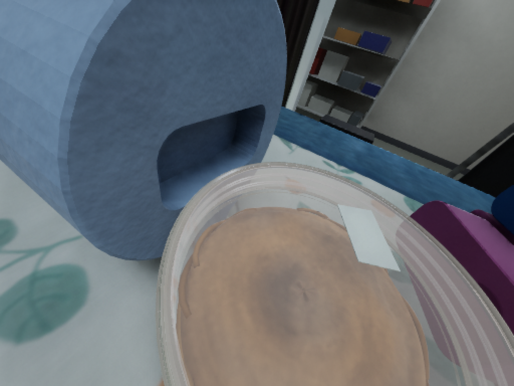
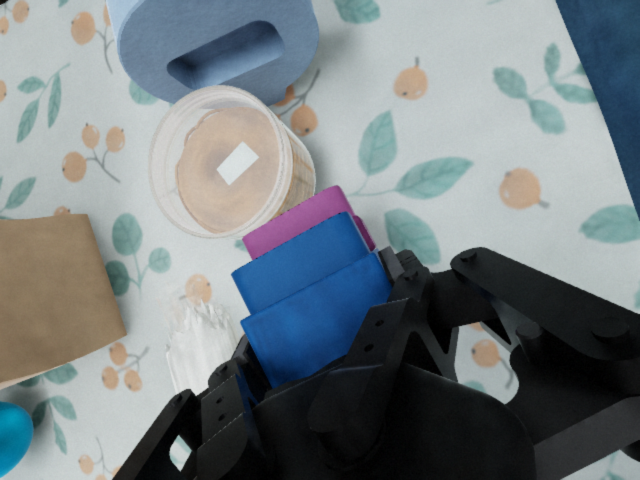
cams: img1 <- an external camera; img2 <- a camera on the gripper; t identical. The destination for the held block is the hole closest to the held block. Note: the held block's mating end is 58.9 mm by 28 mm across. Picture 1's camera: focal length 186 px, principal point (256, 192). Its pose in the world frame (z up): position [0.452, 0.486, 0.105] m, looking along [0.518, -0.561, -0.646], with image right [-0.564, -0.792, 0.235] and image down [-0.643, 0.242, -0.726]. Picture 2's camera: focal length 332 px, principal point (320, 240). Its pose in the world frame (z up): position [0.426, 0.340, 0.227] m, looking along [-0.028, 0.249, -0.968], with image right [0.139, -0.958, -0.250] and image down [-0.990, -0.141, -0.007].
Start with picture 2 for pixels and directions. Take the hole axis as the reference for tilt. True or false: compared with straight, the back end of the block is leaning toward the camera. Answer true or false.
true
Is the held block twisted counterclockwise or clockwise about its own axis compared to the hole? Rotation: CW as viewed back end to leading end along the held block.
Clockwise
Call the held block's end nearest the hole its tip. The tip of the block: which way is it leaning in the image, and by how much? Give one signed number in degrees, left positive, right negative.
12°
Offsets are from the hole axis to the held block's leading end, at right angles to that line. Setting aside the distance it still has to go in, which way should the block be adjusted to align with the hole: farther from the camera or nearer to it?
Nearer
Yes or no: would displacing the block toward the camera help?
Yes
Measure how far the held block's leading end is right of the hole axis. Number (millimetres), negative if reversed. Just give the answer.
13.0
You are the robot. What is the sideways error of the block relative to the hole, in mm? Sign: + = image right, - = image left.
+13.0 mm
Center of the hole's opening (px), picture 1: (225, 151)
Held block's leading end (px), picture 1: (439, 263)
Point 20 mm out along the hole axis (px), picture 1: (264, 173)
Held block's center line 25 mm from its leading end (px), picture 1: (507, 293)
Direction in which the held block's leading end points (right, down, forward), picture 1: [-0.91, -0.40, 0.07]
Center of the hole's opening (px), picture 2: (227, 59)
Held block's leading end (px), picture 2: (292, 213)
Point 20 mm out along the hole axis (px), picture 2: (235, 93)
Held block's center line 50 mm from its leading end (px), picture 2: (335, 297)
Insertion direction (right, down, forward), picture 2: [-0.26, -0.96, 0.07]
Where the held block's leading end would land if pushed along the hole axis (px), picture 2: (250, 56)
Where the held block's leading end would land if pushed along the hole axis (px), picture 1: (238, 154)
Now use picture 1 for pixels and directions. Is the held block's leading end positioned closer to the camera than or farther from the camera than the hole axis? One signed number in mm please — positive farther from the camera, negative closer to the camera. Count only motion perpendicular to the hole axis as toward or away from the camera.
12.9
